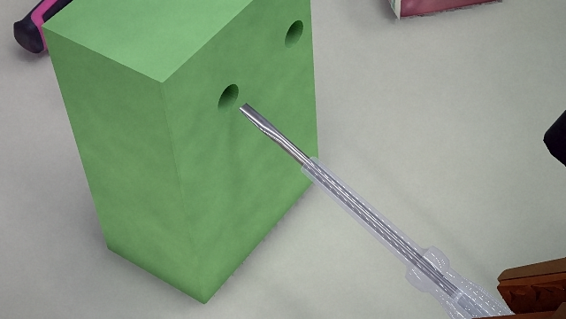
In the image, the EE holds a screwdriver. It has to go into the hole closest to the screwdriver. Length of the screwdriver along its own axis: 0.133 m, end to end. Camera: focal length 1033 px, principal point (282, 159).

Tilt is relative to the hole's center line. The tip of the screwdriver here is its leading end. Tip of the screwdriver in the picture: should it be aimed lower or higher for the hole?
lower

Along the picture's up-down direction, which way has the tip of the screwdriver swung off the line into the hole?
Upward

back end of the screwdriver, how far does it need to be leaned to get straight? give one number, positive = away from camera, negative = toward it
-15°

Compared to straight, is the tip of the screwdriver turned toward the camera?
Yes
